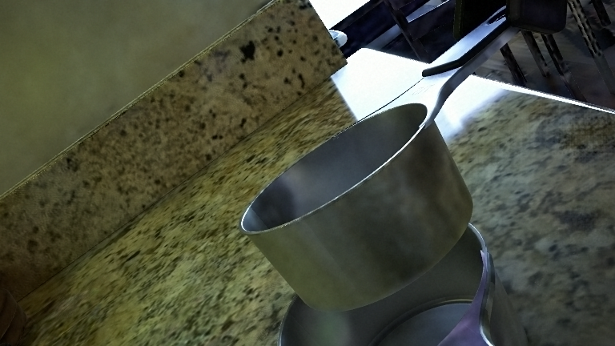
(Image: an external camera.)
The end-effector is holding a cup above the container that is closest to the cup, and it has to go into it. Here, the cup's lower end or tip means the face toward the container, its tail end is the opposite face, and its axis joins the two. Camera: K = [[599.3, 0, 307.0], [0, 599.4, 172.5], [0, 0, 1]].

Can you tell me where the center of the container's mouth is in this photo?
(375, 293)

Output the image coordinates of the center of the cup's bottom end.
(386, 248)

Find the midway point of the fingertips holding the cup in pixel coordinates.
(506, 36)

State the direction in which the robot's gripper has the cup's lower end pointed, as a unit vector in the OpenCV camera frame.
[0.54, 0.81, 0.23]

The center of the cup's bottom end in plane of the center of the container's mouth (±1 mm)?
no

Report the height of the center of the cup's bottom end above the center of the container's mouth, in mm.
21.0 mm

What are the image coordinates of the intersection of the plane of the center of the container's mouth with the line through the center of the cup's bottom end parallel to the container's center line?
(416, 292)

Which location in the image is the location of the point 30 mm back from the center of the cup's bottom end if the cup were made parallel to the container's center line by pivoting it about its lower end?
(339, 180)

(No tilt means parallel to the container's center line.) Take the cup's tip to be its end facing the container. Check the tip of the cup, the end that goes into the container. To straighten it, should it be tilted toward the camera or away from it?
Away from it

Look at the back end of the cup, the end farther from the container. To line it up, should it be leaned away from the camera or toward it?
Toward it

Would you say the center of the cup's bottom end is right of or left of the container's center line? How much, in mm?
right, 12.2 mm

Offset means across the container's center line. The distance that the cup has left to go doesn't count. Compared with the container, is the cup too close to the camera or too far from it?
Too close

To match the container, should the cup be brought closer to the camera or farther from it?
Farther
